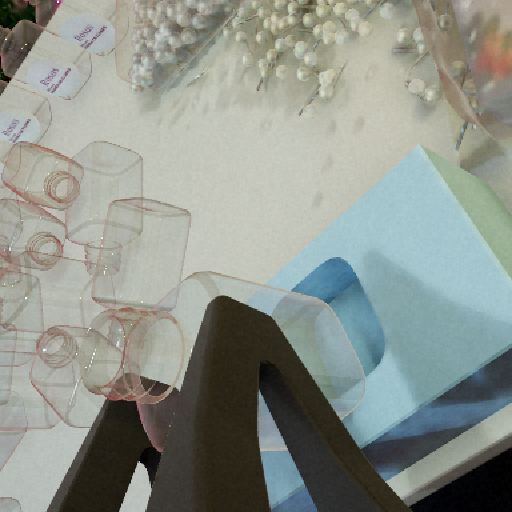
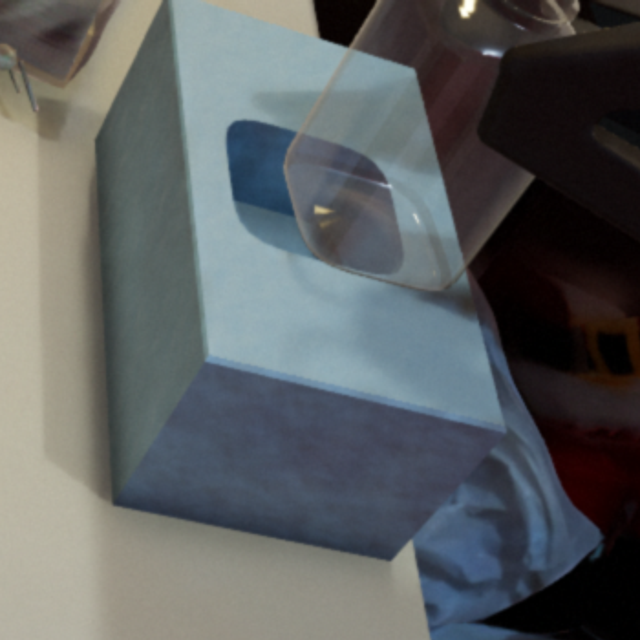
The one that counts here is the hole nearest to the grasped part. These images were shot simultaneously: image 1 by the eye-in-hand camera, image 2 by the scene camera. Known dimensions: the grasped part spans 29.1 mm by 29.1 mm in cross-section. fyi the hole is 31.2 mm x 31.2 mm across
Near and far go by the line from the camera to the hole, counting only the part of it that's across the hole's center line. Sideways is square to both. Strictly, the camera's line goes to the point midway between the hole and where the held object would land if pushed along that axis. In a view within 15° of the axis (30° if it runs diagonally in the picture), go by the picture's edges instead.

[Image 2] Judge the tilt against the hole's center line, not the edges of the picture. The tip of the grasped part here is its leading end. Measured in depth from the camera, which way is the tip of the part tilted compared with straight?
Toward the camera
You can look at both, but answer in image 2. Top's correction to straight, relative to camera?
4° toward the camera.
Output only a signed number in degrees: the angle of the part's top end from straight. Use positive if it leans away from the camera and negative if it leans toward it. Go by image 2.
4
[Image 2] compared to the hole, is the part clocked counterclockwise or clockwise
counterclockwise
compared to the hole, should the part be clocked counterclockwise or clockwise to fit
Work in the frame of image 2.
clockwise
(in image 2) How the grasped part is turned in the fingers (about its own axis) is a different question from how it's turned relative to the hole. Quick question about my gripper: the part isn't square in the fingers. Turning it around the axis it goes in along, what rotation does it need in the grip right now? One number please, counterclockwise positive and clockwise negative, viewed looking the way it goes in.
-3°
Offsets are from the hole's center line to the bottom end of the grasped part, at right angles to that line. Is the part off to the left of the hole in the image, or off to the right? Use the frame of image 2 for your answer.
It's off to the right.
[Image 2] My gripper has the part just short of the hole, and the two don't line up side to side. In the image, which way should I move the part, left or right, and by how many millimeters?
Left, 9.5 mm
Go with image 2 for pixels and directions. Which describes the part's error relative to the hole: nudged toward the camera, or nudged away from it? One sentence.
It's nudged toward the camera.
